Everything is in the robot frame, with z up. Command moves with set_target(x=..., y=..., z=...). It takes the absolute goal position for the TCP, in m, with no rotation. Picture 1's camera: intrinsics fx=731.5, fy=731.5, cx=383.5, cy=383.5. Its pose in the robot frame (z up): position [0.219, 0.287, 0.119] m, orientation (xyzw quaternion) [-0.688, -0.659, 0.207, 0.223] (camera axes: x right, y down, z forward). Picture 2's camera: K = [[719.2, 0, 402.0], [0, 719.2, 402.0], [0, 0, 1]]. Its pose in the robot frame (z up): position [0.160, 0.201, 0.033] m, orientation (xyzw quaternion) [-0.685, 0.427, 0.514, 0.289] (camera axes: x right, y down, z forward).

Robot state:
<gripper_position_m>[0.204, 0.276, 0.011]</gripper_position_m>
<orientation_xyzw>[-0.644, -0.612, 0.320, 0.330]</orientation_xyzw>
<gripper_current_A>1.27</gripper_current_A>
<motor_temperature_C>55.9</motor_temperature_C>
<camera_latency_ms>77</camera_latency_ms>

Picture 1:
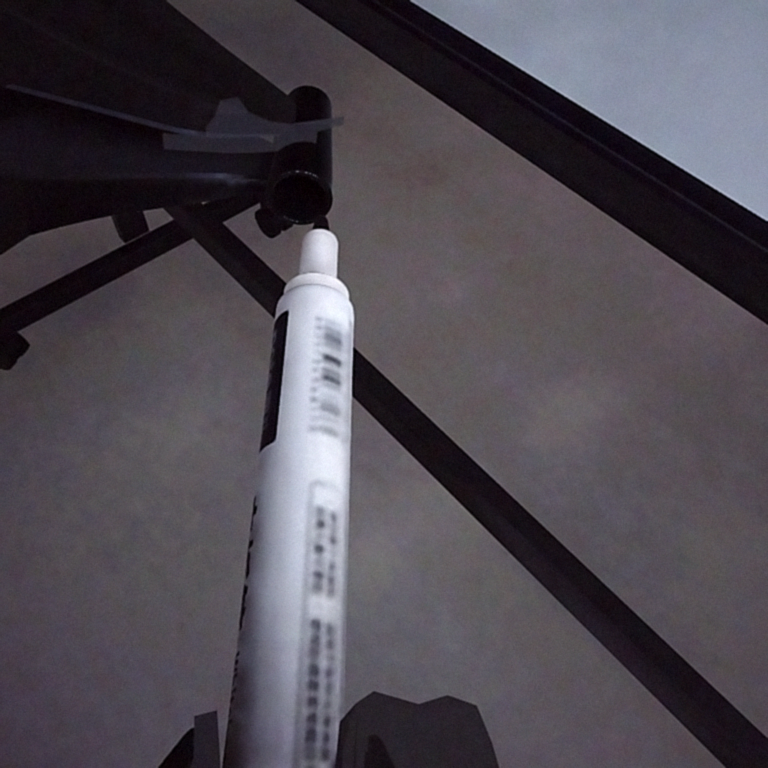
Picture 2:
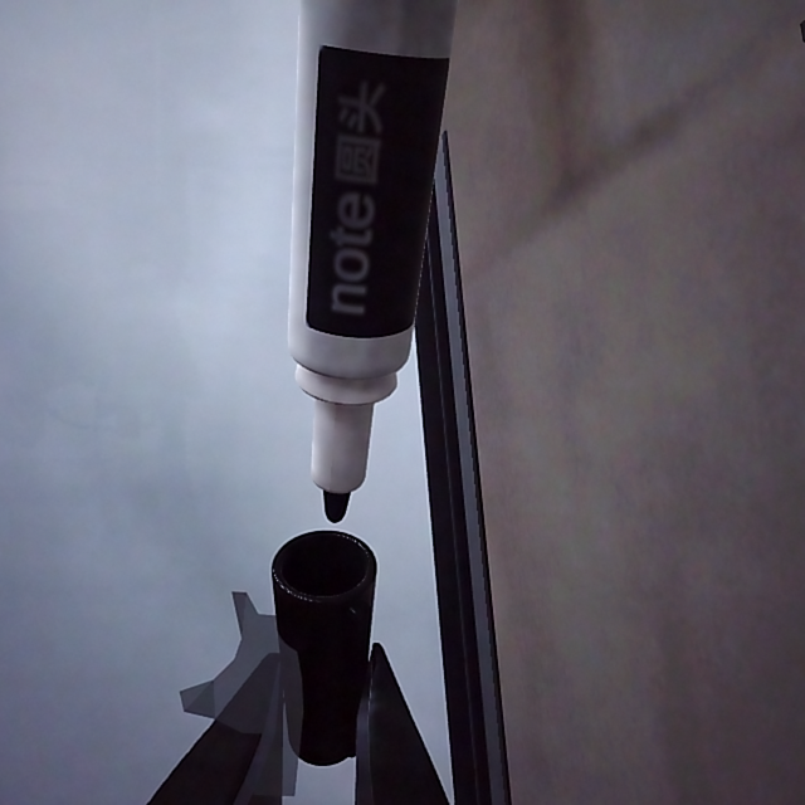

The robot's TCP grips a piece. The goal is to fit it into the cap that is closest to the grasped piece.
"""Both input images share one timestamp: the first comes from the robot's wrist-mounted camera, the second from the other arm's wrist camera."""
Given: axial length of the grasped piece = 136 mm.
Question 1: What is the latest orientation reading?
[-0.644, -0.612, 0.320, 0.330]
